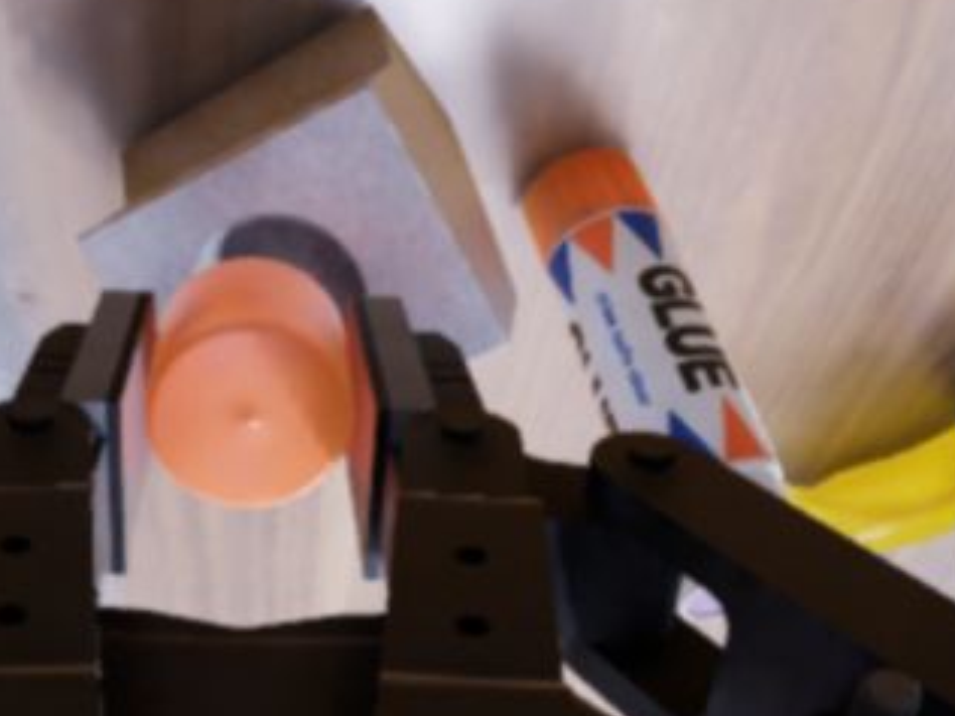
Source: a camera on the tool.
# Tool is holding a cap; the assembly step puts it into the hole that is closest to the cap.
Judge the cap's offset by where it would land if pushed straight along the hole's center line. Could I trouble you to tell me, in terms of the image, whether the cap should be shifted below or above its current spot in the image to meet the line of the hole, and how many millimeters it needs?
Above, 2.1 mm
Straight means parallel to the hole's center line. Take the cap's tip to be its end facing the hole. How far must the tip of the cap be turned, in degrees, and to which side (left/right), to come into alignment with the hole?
15 degrees, right
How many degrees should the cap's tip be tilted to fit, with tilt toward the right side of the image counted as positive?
15°
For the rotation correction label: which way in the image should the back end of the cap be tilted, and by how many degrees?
Left, 15°
